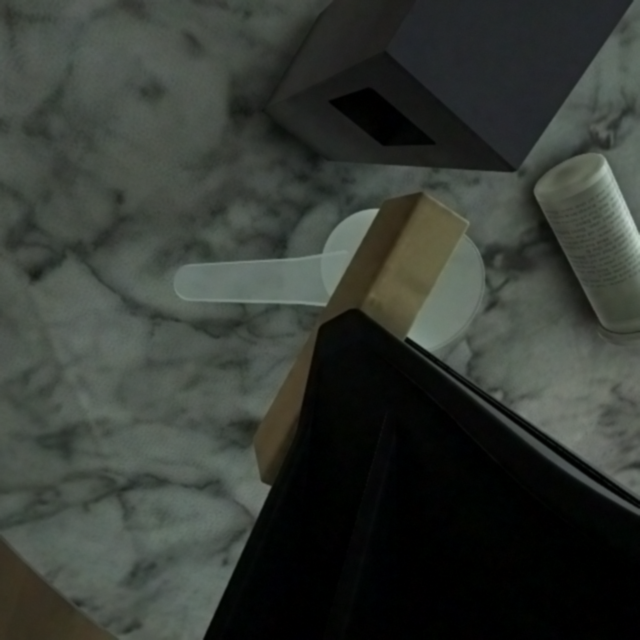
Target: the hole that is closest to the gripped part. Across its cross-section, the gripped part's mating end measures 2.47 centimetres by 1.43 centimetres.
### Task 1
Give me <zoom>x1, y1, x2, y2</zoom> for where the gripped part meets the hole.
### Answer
<zoom>170, 70, 550, 450</zoom>
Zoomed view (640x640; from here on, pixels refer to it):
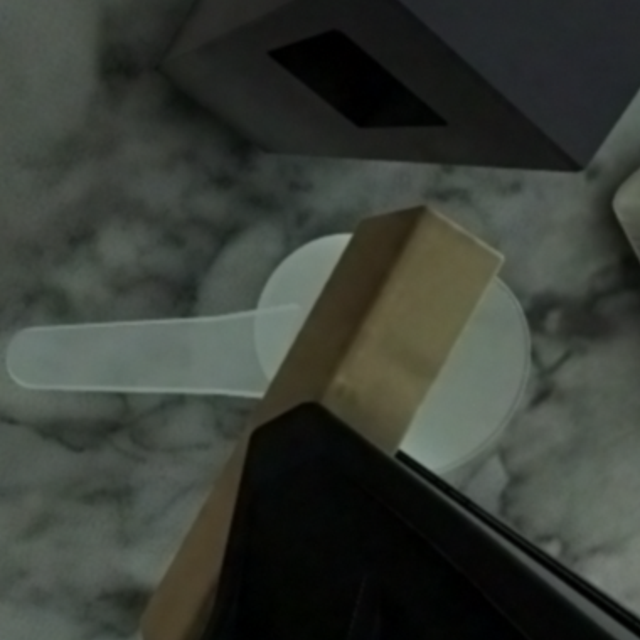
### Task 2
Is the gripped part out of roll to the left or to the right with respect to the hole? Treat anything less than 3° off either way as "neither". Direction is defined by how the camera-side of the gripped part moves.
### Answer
left
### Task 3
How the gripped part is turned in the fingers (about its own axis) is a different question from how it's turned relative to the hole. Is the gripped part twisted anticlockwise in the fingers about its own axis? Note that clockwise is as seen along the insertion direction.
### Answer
yes
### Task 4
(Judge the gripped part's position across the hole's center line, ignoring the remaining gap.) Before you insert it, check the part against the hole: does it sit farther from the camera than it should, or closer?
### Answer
Farther
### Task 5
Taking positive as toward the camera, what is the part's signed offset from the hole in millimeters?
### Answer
-15.3 mm
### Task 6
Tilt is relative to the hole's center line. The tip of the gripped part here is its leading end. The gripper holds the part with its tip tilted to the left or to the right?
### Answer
The tip is tilted to the left.
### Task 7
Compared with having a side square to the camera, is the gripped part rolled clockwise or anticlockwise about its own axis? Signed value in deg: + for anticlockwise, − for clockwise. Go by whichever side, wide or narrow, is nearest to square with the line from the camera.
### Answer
-20
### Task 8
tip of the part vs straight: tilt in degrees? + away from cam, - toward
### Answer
+5°
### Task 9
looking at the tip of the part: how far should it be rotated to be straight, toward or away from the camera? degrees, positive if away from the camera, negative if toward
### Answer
-5°
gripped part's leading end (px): [429, 234]
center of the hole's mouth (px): [349, 85]
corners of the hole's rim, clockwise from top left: [264, 52], [337, 28], [451, 125], [358, 128]
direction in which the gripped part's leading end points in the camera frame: [0.48, -0.87, -0.04]
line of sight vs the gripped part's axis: 76°
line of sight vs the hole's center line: 75°
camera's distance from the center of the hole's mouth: 11.3 cm
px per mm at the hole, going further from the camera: 2.3
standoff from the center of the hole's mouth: 7.2 mm
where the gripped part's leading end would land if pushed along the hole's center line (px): [457, 192]
